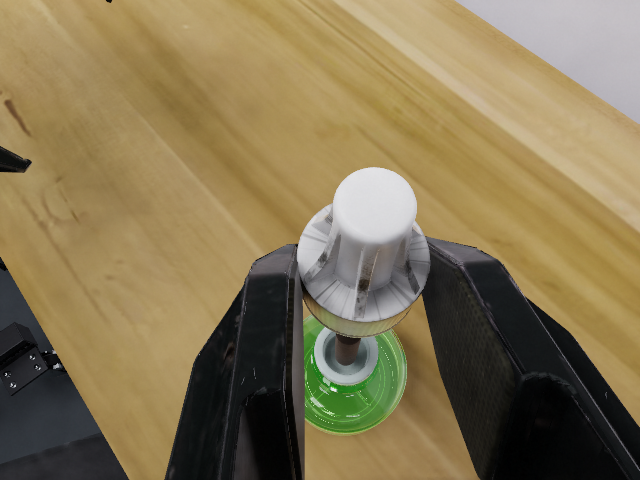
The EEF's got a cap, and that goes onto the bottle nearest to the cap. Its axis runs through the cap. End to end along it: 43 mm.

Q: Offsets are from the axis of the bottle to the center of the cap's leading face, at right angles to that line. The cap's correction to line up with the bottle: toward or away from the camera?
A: Toward

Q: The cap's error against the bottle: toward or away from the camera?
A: Away

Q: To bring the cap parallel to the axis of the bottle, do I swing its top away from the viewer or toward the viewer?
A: Away

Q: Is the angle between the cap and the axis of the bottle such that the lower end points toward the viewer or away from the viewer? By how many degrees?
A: Away, 4°

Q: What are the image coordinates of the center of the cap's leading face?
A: [358, 278]

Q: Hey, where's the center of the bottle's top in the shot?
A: [349, 331]

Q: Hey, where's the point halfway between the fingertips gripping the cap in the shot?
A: [356, 248]

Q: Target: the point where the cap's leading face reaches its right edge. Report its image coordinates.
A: [416, 288]

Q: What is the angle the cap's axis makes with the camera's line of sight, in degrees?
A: 17°

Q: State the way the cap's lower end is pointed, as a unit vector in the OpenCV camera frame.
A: [0.01, 0.36, 0.93]

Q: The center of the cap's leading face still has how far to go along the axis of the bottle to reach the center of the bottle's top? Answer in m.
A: Unclear from nearly end-on: probably 0.0120 to 0.0250 m. A look from the side would help.

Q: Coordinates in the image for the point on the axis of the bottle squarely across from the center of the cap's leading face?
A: [351, 316]

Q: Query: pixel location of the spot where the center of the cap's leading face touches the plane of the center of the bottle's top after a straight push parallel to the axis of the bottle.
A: [355, 297]

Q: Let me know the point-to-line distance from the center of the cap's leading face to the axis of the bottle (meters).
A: 0.0095 m
